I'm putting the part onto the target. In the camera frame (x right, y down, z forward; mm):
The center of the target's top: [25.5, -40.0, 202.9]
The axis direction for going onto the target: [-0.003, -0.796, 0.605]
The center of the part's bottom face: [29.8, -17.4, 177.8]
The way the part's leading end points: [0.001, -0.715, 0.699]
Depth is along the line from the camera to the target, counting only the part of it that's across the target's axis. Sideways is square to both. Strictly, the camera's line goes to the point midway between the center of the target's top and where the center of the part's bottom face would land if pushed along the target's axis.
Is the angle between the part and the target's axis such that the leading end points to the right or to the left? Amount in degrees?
Left, 1°
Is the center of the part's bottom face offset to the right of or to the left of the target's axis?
Right
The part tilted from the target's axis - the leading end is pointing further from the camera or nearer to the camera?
Further
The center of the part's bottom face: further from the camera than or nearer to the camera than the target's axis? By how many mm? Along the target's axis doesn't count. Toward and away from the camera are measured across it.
Nearer, 5.3 mm
